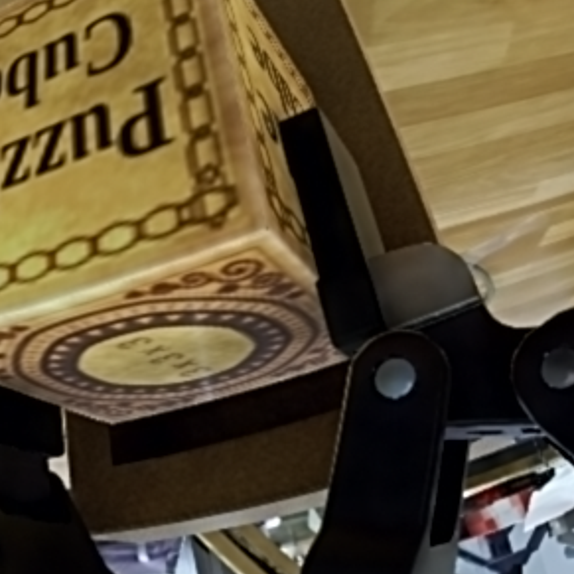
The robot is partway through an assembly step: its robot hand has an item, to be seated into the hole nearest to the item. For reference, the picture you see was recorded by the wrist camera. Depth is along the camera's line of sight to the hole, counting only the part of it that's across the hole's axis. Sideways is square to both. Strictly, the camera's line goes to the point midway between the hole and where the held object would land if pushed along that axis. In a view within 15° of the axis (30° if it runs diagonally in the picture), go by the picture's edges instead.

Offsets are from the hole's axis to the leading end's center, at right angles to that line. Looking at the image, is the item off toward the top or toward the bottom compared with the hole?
It's off toward the top of the image.

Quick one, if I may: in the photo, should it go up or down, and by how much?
Down, 7.8 mm
